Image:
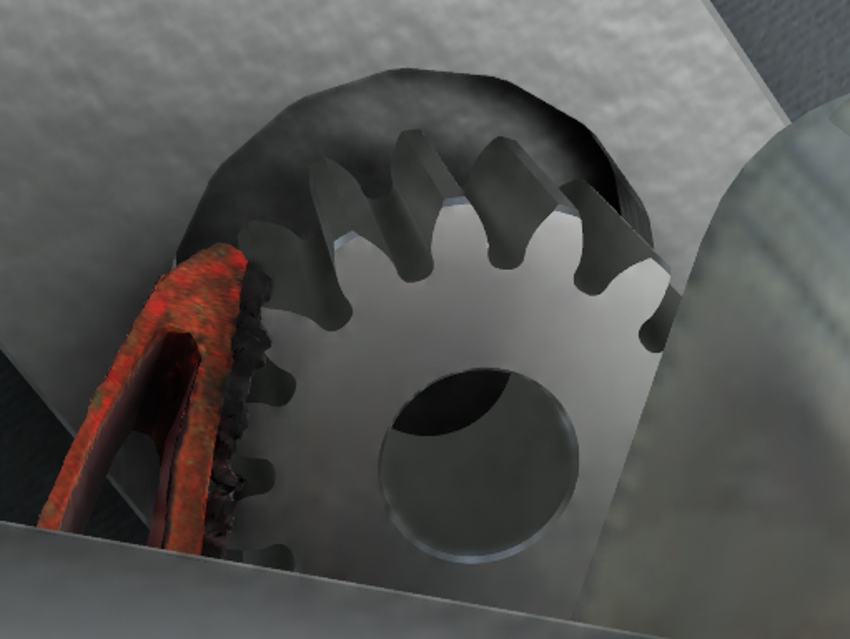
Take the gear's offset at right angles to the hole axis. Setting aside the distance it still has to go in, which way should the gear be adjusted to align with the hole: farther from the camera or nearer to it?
Nearer
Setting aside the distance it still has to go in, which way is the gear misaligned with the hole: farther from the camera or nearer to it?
Farther
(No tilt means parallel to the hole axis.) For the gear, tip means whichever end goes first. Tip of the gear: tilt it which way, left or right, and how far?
3° to the right
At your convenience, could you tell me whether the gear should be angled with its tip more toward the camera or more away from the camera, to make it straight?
Toward
